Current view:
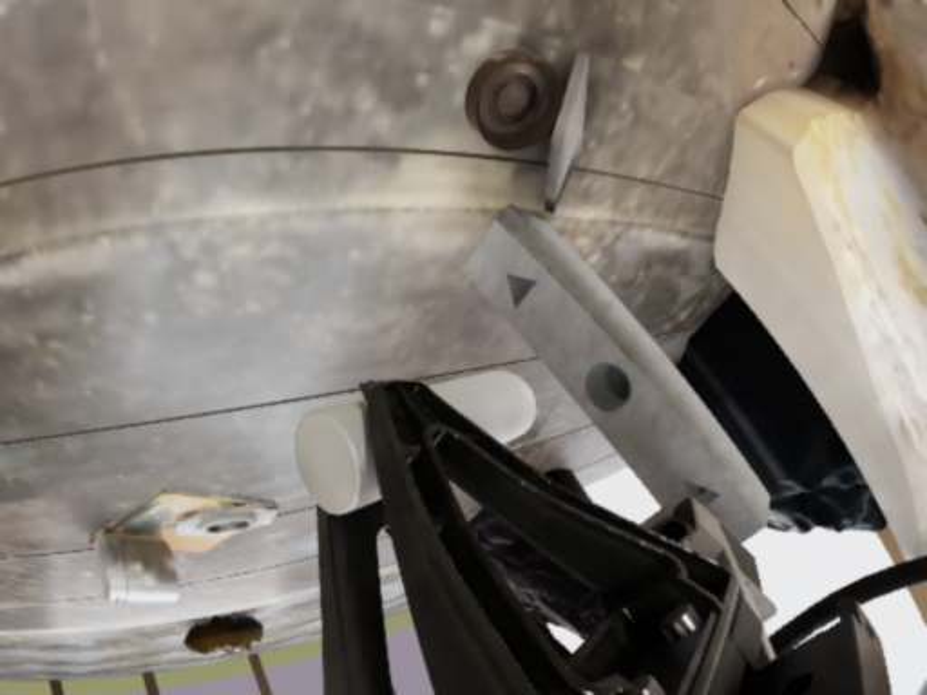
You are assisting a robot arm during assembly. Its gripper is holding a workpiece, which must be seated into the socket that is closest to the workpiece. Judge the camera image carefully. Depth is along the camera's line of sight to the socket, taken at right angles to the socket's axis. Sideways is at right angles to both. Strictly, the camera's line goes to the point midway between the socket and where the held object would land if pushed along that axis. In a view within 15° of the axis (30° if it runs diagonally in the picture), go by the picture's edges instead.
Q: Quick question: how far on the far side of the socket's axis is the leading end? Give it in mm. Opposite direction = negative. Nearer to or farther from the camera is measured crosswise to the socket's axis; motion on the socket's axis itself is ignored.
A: 0.0
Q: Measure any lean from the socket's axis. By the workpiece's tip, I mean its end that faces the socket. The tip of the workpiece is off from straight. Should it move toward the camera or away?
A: toward
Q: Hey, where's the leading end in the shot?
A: (505,403)
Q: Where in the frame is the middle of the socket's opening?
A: (607,386)
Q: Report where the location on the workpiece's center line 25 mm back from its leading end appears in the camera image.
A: (457,419)
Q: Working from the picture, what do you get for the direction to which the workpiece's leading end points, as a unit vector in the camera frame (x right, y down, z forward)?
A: [0.55, -0.05, 0.83]
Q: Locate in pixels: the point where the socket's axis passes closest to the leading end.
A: (514,426)
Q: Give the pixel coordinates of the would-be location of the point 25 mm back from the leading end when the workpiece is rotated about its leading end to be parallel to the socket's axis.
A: (449,421)
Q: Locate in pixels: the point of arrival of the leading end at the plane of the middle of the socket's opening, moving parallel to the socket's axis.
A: (601,371)
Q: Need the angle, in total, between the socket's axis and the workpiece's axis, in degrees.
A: 6
